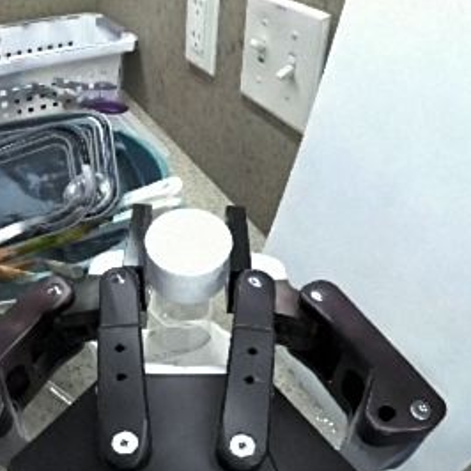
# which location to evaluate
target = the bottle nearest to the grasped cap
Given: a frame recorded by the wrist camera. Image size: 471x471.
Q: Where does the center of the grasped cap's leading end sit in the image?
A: (187, 268)
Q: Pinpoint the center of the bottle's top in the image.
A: (181, 303)
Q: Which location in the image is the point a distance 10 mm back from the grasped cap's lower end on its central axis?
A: (188, 252)
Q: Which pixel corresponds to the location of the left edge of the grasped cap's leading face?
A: (146, 266)
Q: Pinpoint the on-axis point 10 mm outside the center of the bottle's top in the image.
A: (181, 284)
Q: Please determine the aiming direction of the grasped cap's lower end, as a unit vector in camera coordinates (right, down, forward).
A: [-0.03, 0.74, 0.67]
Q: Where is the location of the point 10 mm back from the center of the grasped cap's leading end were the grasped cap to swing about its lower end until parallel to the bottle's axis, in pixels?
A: (188, 248)
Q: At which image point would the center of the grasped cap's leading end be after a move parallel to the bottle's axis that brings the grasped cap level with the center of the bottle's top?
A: (186, 288)
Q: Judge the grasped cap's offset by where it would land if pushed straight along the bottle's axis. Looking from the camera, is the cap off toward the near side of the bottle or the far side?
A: Far side
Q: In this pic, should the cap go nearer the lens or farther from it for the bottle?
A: Nearer
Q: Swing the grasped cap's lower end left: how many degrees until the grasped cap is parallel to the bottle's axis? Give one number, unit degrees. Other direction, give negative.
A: 0
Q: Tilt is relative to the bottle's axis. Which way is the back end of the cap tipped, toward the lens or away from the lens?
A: Toward the lens
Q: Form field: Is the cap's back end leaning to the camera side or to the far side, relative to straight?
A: The back end leans 10° to the camera side.
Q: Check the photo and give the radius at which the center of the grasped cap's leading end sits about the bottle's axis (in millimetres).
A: 7.8
